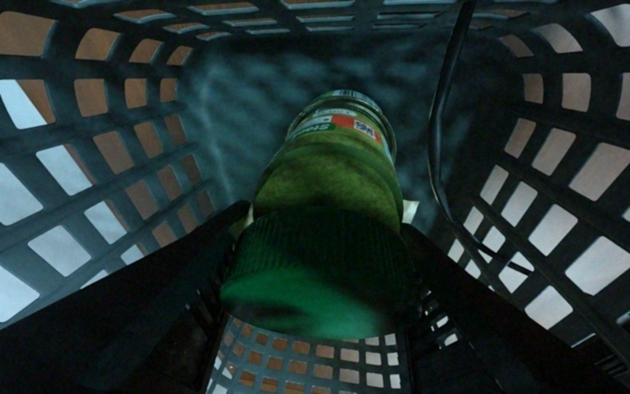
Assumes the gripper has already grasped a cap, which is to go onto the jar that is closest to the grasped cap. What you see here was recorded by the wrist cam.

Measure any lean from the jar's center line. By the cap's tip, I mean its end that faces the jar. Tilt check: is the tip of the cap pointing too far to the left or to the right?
left
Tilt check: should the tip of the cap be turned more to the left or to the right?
right
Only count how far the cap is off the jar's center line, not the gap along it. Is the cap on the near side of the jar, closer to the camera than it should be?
No
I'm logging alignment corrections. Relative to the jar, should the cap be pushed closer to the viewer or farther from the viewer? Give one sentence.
It should be pushed closer to the viewer.
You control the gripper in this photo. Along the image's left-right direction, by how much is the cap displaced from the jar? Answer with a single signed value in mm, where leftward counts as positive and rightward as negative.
-1 mm
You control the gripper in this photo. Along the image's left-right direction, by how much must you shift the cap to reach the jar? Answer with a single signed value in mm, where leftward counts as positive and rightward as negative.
+1 mm
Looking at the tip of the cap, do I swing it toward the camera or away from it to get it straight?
Away
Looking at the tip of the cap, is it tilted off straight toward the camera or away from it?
Toward
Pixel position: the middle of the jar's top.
(322, 231)
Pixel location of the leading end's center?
(320, 261)
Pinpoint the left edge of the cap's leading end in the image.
(238, 253)
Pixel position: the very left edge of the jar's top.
(251, 219)
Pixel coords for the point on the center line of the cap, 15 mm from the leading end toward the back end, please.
(318, 300)
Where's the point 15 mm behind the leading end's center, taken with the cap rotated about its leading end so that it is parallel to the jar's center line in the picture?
(314, 296)
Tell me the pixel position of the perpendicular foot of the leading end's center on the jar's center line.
(320, 245)
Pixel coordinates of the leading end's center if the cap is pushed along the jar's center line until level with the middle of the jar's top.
(322, 247)
